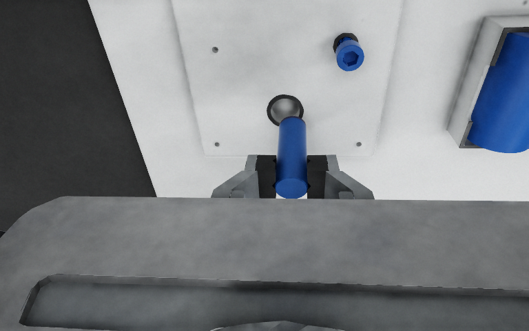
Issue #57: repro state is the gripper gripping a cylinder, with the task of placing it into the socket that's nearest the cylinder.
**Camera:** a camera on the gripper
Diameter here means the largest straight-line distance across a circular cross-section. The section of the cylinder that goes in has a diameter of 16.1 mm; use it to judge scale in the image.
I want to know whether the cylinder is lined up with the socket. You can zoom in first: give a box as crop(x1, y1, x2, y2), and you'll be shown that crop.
crop(230, 70, 370, 210)
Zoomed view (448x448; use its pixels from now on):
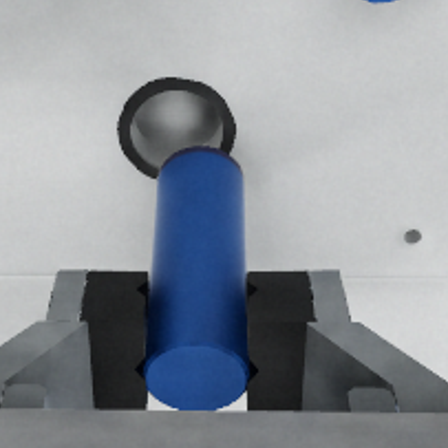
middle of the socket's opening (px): (176, 132)
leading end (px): (200, 180)
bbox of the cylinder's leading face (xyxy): [157, 144, 244, 214]
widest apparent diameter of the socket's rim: 93 px
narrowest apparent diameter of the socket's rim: 81 px
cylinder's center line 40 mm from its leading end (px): (197, 331)
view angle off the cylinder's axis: 36°
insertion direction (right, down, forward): [0.08, -0.61, 0.79]
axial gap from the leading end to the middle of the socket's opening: 5.0 mm
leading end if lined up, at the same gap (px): (175, 145)
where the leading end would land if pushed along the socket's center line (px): (200, 166)

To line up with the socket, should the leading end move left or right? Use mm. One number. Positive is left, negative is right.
4.8

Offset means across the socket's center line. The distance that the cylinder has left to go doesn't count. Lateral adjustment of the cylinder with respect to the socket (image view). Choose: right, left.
Left

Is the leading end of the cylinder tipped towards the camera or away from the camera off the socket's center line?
towards

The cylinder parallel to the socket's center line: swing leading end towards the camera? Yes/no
no

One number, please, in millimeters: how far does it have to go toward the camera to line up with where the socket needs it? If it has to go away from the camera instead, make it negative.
+7.1 mm

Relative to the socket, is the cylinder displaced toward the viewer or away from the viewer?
Away from the viewer
